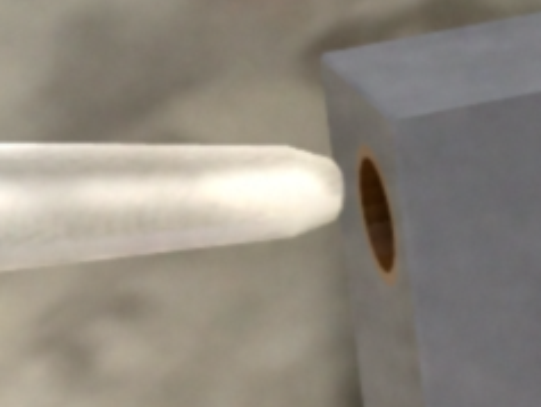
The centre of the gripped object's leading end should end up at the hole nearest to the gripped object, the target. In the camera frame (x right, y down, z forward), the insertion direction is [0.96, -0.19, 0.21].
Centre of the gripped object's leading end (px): [336, 189]
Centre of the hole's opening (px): [376, 215]
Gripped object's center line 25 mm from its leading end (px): [95, 200]
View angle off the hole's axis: 77°
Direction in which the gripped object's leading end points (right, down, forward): [0.95, -0.04, 0.31]
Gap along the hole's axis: 4.8 mm
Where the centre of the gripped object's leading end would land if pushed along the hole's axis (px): [382, 180]
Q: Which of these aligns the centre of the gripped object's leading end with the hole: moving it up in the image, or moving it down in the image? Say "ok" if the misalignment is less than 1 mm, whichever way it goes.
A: Down
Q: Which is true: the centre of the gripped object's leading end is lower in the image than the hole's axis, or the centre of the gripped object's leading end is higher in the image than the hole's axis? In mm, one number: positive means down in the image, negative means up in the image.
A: -3.4
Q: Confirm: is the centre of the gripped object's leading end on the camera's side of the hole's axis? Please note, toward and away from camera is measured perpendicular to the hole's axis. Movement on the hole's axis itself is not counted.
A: Yes
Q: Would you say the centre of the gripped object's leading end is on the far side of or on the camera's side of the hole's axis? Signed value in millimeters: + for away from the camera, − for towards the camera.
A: -5.6
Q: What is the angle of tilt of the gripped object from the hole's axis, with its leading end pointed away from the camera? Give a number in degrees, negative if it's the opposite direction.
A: 6
